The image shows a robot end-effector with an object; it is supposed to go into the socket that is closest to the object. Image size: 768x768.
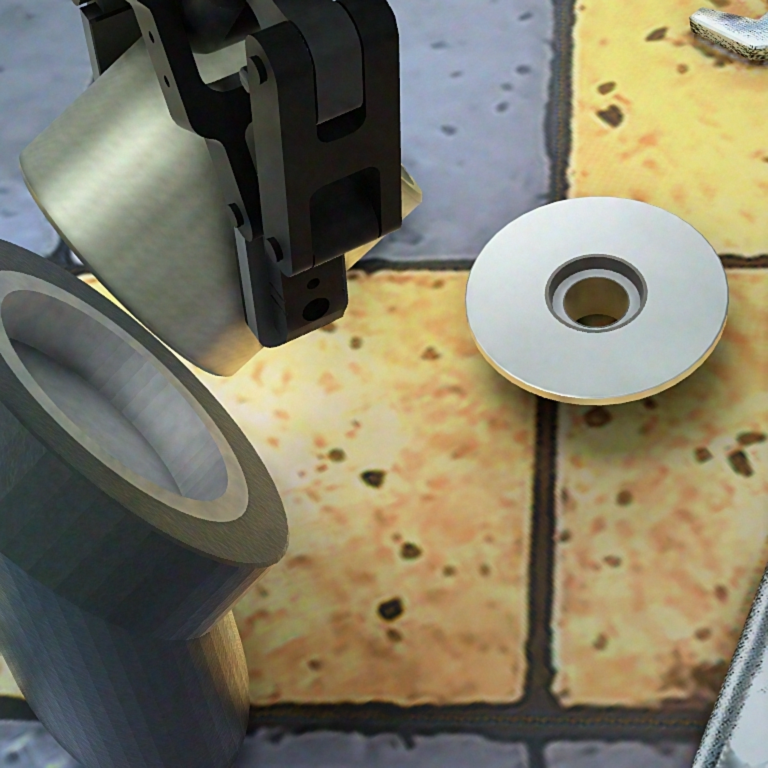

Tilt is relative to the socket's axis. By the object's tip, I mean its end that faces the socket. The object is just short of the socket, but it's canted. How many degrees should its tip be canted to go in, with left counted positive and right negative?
-4°

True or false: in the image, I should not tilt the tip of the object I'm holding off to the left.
True

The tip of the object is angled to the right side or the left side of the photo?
It is angled to the left side.

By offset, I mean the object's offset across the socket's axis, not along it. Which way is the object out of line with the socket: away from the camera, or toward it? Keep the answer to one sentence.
It is out of line toward the camera.

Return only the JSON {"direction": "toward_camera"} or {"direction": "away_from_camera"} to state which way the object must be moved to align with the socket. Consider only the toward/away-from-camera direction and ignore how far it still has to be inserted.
{"direction": "away_from_camera"}

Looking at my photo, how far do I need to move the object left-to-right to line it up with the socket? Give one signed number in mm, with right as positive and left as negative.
+18.4 mm

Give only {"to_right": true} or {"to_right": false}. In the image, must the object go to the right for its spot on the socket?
{"to_right": true}

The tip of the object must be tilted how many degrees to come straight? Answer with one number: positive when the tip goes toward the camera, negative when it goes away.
-6°

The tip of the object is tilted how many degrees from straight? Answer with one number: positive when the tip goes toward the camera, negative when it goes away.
+6°
